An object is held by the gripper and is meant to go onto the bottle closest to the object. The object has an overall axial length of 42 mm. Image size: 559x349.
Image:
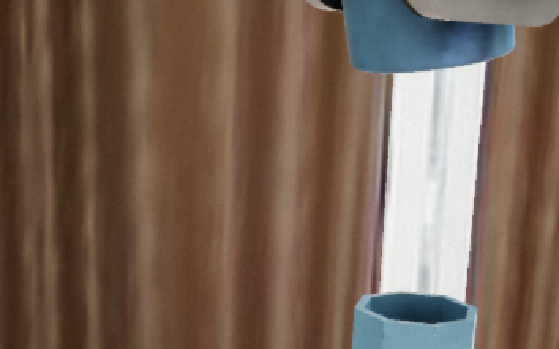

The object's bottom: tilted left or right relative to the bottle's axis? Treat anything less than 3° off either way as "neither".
right

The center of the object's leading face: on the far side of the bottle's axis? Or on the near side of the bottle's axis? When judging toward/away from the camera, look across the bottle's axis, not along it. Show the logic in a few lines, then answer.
Bottom at (432, 58), bottle at (416, 307)
Gap along the axis ≈ 36.4 mm
Pushed straight on, it lands at (413, 301)
Its miss has a component of 4.9 px to the far side
Scale that way ≈ 1.87 px/mm
Offset = 4.9 / 1.87 = 2.6 mm
Final answer: far side

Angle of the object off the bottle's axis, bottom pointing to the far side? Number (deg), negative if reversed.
+6
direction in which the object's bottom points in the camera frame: [0.11, 0.93, 0.34]
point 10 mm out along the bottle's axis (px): (421, 242)
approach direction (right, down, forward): [-0.08, 0.96, 0.25]
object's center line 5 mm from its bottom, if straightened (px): (435, 22)
